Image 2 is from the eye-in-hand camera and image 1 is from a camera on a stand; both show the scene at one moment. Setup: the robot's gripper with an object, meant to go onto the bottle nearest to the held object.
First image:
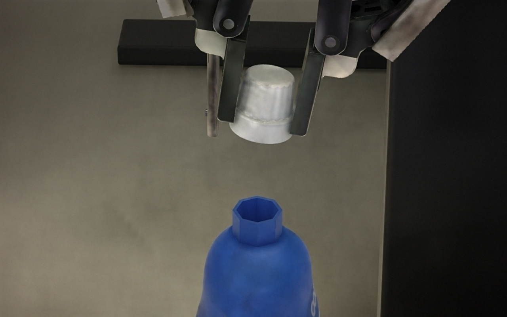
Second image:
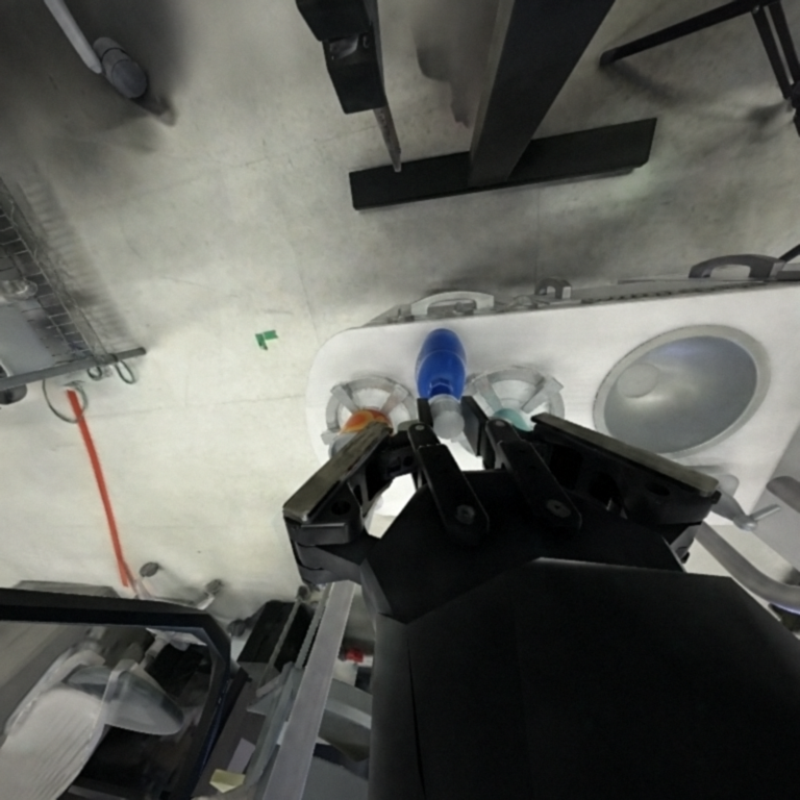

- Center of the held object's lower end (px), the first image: (260, 129)
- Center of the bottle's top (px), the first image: (257, 209)
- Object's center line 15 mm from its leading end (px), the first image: (267, 94)
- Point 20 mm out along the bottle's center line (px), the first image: (257, 167)
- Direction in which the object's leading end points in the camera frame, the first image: [-0.15, 0.87, 0.48]
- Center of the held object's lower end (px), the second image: (442, 411)
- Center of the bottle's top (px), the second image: (440, 393)
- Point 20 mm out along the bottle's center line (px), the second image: (440, 404)
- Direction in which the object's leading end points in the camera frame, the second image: [-0.01, -0.32, 0.95]
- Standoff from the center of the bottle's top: 35.9 mm
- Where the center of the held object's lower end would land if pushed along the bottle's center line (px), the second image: (442, 390)
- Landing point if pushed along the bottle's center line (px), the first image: (260, 205)

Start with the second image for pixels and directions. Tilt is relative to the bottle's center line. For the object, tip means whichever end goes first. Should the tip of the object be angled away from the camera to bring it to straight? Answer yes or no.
no

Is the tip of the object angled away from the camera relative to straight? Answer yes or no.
yes

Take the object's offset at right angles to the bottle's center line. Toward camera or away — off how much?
2.7 mm toward the camera.

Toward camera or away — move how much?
2.7 mm away from the camera.
